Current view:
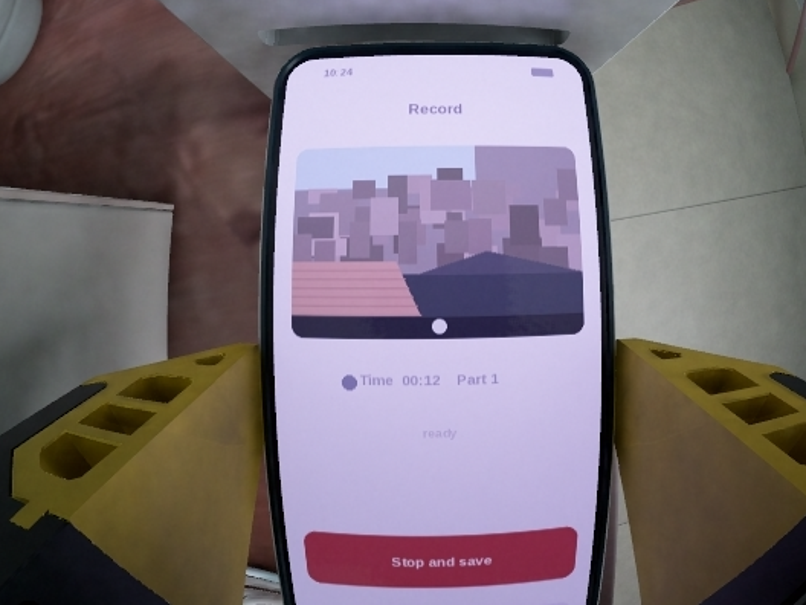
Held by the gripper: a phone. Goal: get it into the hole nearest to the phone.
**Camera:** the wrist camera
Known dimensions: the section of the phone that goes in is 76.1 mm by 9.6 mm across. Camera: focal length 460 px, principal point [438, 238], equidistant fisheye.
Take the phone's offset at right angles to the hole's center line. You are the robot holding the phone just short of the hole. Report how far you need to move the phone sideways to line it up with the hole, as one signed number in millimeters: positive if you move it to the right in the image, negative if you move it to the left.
-5.3 mm

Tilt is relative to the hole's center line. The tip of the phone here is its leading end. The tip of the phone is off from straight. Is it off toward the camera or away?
away

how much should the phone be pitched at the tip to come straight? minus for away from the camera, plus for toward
+10°

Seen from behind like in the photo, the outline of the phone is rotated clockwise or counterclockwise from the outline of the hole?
counterclockwise

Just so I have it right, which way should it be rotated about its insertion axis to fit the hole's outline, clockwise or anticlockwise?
Clockwise
